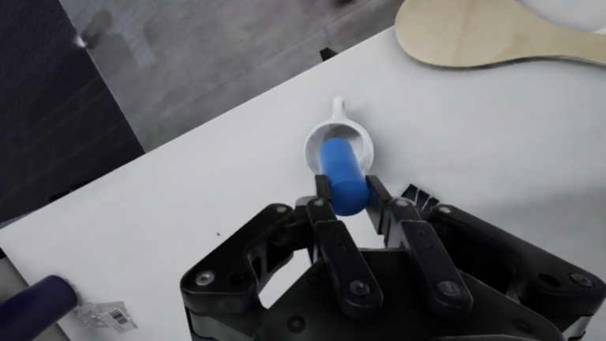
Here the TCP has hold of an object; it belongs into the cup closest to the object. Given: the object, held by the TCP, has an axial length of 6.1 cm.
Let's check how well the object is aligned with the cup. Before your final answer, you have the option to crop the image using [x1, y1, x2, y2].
[260, 80, 400, 220]
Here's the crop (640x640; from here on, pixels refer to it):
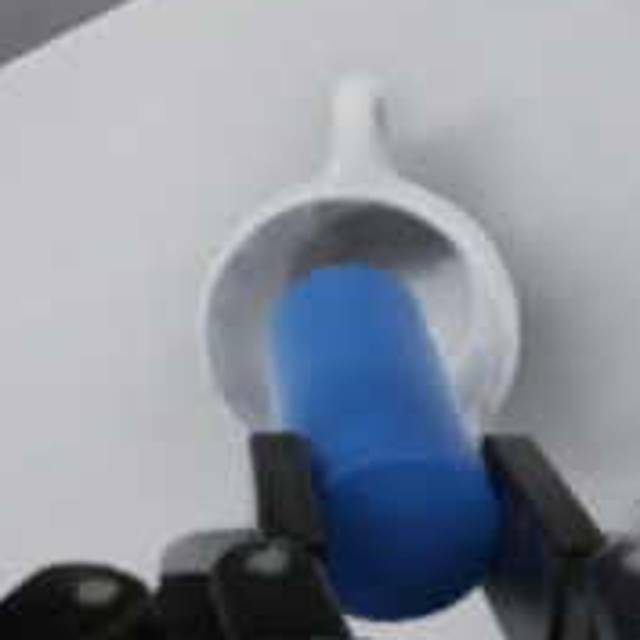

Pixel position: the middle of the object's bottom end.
(344, 336)

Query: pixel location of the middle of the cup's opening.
(348, 345)

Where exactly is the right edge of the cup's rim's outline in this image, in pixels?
(497, 357)

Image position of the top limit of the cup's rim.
(354, 200)

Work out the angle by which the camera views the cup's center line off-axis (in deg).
19°

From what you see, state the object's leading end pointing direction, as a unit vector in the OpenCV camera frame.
[-0.01, -0.52, 0.85]

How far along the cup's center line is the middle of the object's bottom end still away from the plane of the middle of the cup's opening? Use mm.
15 mm

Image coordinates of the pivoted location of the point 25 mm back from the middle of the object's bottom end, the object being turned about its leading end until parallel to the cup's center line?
(318, 377)

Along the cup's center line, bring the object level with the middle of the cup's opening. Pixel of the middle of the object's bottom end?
(358, 316)

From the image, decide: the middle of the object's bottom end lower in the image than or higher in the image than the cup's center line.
Higher

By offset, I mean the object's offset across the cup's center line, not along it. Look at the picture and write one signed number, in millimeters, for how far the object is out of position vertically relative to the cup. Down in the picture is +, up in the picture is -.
-6 mm

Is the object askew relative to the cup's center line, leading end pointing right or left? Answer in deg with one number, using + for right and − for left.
-17

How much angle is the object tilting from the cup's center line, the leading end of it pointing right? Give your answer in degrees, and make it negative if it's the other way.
-17

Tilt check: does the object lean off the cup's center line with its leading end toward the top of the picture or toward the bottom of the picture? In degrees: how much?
Up, 12°

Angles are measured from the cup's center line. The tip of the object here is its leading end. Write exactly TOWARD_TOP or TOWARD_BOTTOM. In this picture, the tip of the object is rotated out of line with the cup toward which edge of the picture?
TOWARD_TOP

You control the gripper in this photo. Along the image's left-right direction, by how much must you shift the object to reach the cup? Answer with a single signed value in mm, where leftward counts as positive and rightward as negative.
+2 mm

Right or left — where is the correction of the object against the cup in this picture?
Left
